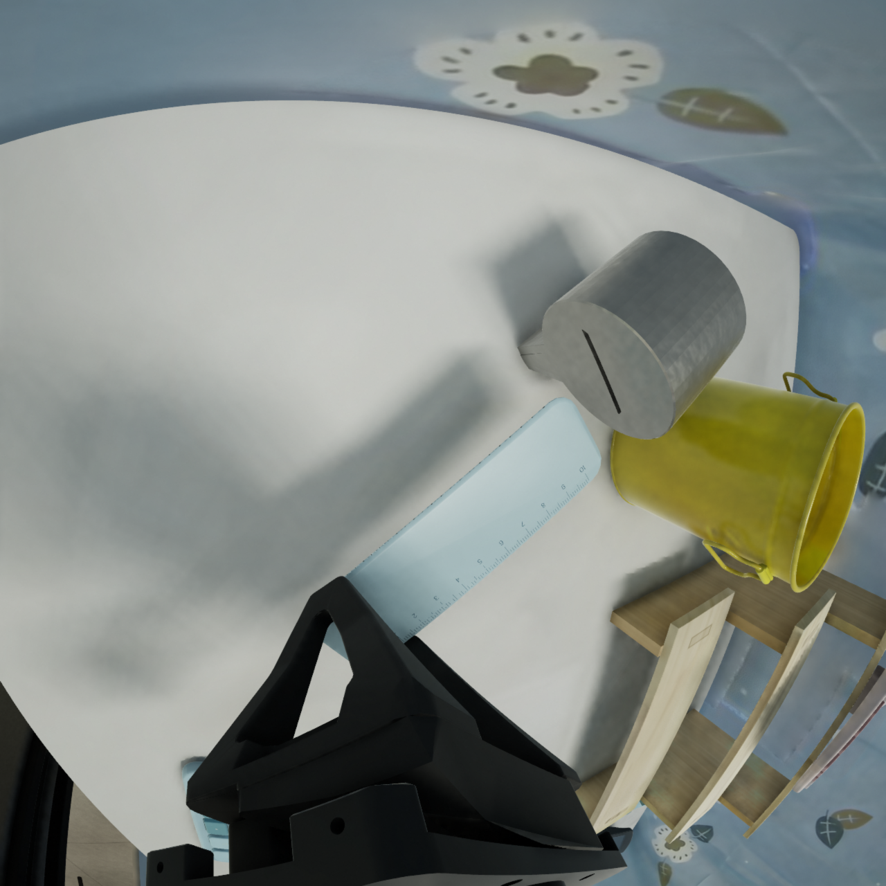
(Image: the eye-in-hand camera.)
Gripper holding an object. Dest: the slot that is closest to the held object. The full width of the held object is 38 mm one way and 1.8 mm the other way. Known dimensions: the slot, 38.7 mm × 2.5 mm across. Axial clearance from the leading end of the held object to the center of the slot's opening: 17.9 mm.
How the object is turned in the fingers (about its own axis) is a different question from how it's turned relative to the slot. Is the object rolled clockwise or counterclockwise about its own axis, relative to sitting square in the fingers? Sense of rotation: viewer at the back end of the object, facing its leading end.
Counterclockwise
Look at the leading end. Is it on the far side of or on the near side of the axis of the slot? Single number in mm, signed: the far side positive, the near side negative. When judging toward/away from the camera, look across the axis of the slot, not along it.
4.6
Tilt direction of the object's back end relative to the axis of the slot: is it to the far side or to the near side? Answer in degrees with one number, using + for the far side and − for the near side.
4
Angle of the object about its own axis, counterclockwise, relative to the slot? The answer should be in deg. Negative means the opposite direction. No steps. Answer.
2
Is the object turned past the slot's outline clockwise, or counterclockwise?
counterclockwise
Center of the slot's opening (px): [603, 374]
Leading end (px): [588, 429]
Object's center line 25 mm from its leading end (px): [539, 475]
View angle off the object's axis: 69 deg
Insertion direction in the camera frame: [0.75, -0.64, 0.18]
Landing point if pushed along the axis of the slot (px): [618, 399]
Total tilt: 4 deg
